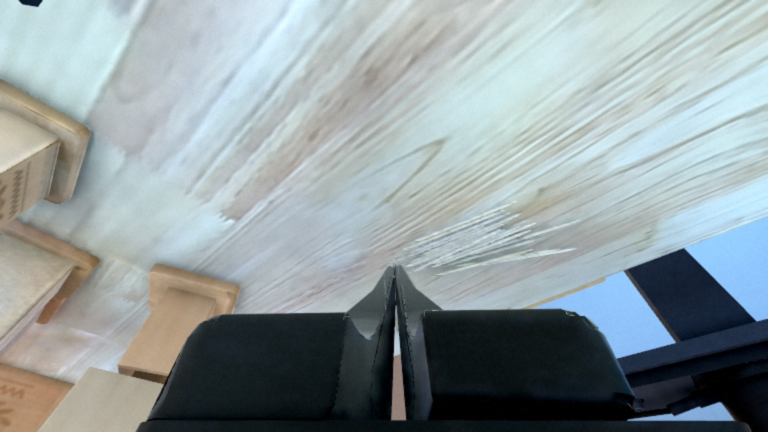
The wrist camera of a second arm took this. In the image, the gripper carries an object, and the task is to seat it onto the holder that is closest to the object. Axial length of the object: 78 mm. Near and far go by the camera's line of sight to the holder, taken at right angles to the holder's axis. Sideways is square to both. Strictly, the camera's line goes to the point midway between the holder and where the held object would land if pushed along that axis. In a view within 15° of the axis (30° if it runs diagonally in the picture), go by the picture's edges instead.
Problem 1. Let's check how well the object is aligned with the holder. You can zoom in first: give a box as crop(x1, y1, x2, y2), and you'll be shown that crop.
crop(70, 262, 240, 432)
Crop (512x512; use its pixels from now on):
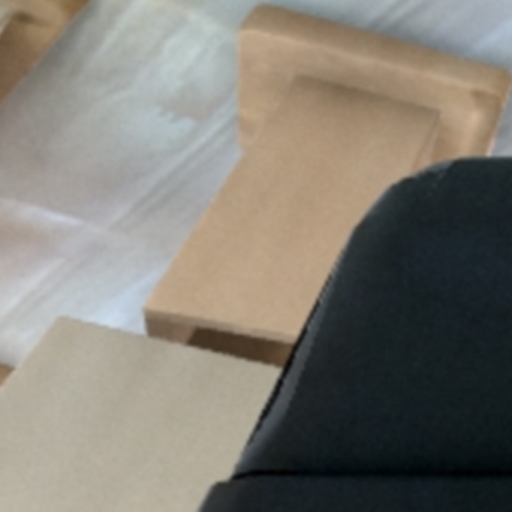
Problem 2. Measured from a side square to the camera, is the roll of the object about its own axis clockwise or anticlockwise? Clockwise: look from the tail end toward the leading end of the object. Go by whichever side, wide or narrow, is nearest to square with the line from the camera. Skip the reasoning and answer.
anticlockwise
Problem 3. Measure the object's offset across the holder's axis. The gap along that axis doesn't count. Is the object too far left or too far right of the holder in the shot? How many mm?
Left, 4 mm
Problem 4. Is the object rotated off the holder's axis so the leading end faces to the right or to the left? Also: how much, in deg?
right, 3°
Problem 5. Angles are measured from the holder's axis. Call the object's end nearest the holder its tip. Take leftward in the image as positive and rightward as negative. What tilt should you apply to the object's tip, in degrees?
3°
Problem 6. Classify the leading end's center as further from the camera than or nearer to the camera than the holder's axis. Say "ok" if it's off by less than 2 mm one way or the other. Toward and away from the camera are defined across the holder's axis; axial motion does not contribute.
further
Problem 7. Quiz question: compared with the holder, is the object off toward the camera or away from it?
Away from it
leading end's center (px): [191, 387]
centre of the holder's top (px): [236, 355]
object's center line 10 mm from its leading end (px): [153, 444]
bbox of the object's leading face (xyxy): [56, 313, 314, 447]
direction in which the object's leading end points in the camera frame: [0.06, -0.62, 0.78]
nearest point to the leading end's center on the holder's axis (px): [223, 380]
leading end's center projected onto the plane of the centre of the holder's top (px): [205, 362]
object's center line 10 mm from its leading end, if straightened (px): [157, 445]
